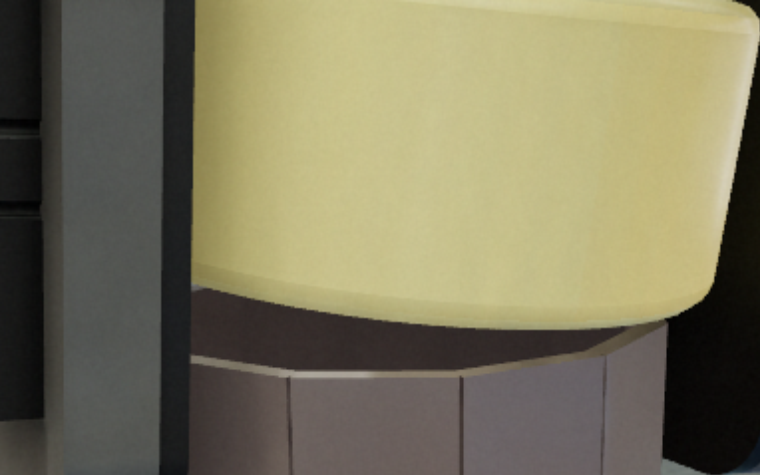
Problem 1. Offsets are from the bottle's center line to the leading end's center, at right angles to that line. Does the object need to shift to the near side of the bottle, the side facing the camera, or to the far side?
near

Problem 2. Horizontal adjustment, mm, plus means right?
-0.7 mm

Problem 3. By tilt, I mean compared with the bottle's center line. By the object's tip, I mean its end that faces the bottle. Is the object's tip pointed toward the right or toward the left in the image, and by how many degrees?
Toward the left, 7°

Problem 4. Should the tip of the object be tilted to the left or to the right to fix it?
The tip should be tilted to the right.

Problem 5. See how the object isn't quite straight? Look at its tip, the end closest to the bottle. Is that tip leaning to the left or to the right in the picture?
Left
